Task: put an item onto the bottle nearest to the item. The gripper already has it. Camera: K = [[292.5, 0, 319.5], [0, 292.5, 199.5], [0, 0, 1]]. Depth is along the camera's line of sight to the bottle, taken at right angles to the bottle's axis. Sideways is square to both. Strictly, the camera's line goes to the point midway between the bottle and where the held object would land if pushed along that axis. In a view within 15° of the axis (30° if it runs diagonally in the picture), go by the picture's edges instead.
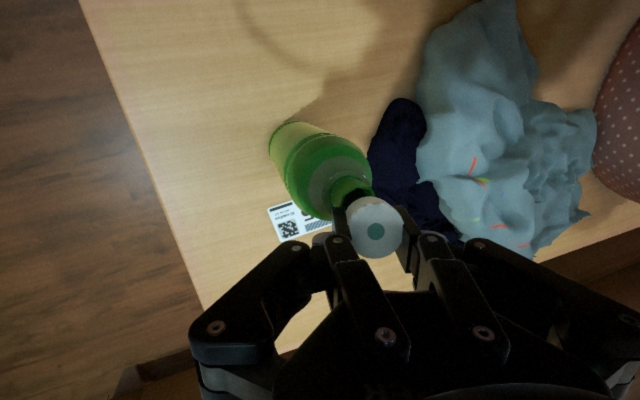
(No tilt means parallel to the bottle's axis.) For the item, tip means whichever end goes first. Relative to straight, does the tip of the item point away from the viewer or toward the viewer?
away
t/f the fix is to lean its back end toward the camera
false
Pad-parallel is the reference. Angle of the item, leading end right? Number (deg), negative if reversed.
0
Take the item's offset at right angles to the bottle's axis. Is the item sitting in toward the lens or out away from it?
out
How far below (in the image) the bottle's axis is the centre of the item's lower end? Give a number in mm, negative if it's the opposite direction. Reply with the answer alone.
3.2
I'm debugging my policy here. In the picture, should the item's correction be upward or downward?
Upward
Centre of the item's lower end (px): [368, 221]
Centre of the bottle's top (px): [358, 204]
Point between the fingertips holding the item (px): [366, 221]
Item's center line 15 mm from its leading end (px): [373, 228]
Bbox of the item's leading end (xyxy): [342, 196, 394, 246]
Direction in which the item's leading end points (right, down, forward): [-0.02, -0.18, 0.98]
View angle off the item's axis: 18°
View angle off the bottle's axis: 31°
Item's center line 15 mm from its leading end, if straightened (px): [380, 232]
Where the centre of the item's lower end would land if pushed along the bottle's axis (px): [363, 216]
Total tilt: 17°
